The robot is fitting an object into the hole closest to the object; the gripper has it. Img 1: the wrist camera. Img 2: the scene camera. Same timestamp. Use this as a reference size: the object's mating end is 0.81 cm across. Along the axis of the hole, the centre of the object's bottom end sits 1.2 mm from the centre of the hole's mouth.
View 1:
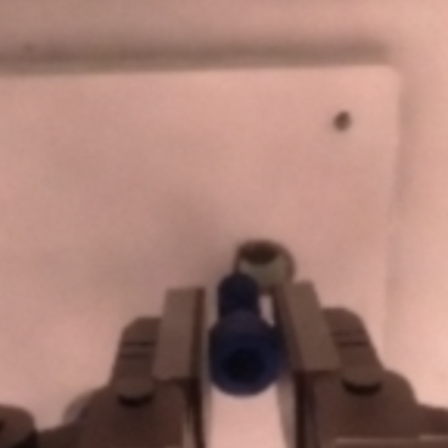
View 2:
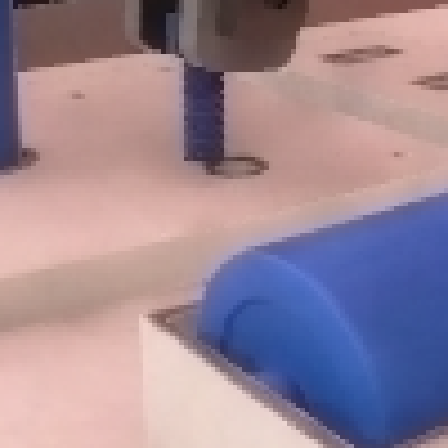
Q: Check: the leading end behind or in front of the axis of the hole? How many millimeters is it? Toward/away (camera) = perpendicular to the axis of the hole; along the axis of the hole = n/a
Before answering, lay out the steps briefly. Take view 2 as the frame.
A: View 2: leading end at (203, 157), hole at (235, 165)
View 1: leading end at (237, 290), hole at (262, 268)
Let g be the gap along the axis, d the offset away from view 2's camera, and s the offset to the right in view 2
s ≈ -5.9 mm
In view 2 it looks 1.7 mm out along the axis: 0.95 g + 0.31 d = 1.7
In view 1 it looks -5.3 mm across the axis (right is positive): -0.78 d + 0.63 s = -5.3
Solving: g = 1.1 mm, d = 2.0 mm
Answer: 2.0 mm behind
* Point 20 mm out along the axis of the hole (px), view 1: (269, 321)
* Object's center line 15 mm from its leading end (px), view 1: (240, 328)
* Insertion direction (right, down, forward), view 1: [0.00, -0.46, 0.89]
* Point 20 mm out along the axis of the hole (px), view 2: (233, 60)
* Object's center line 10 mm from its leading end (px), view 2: (203, 105)
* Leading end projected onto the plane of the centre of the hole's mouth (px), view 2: (203, 163)
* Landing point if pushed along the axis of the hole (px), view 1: (237, 287)
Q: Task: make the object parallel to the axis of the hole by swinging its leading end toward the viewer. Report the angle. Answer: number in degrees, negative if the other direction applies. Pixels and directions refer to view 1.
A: 2
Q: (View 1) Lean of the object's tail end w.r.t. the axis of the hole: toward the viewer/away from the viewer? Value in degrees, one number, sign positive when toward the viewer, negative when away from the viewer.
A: 2
